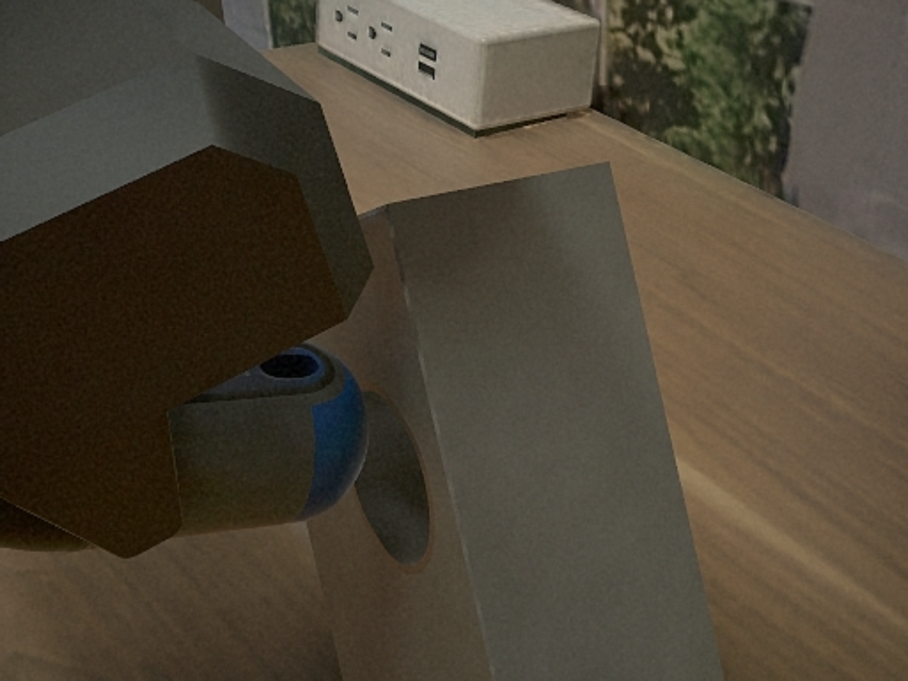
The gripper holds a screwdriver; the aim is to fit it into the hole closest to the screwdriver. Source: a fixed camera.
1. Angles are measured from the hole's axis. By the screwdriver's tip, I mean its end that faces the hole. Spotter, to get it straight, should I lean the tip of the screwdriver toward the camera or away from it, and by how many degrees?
Toward the camera, 5°
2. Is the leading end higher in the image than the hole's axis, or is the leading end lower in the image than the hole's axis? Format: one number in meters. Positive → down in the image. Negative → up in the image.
-0.0116
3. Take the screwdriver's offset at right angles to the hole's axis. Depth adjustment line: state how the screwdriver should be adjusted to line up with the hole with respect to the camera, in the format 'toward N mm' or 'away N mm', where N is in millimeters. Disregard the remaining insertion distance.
away 5.3 mm
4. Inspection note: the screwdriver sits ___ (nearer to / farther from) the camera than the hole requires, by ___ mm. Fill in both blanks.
Nearer to, 5.3 mm
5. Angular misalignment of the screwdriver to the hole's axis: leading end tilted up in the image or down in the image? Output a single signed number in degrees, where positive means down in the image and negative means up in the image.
9
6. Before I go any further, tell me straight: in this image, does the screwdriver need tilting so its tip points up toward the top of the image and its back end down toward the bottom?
Yes
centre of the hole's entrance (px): (386, 478)
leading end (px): (354, 423)
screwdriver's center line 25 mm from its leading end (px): (229, 435)
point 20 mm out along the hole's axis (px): (290, 506)
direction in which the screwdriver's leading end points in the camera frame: [0.85, -0.05, 0.52]
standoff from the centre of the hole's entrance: 0.0053 m
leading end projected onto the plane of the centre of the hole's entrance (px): (379, 416)
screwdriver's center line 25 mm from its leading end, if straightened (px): (229, 457)
